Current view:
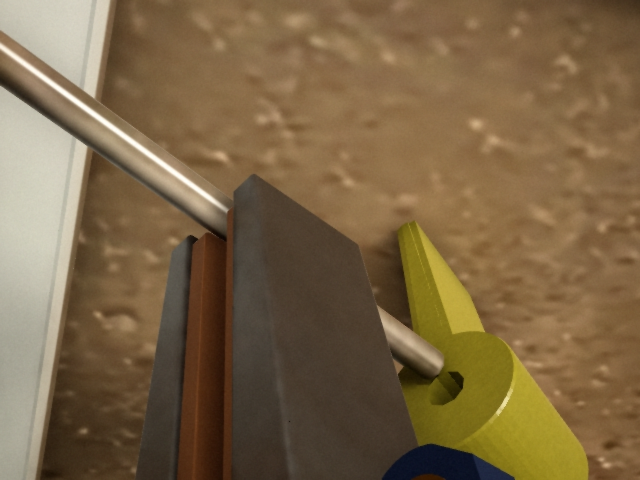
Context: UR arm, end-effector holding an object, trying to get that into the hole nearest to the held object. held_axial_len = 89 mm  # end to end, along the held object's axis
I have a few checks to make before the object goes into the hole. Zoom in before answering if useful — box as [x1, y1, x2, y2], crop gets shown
[340, 260, 510, 430]
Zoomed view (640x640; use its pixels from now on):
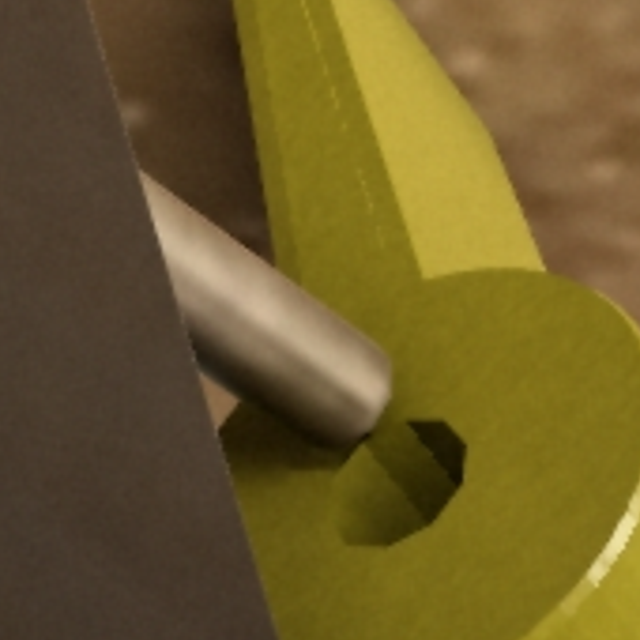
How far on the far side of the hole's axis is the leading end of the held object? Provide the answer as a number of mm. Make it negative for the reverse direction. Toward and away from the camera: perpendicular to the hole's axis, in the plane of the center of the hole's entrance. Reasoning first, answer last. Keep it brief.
Leading end at [349, 400], hole at [395, 482]
Gap along the axis ≈ 1.3 mm
Pushed straight in, it lands at [364, 418]
Its miss has a component of 69.5 px away from the camera
Scale that way ≈ 13.93 px/mm
Offset = 69.5 / 13.93 = 5.0 mm
Final answer: +5.0
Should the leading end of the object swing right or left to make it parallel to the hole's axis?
left
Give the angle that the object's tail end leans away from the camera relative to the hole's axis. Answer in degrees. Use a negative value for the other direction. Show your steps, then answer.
If it were straight, the object would be seen about 53° from end-on
It's seen about 52° from end-on
Its tail end leans 53 - 52 = 1° towards the camera, so its leading end points away from the camera
Final answer: -1
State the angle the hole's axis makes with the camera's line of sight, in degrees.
51
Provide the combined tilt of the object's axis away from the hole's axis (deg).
13
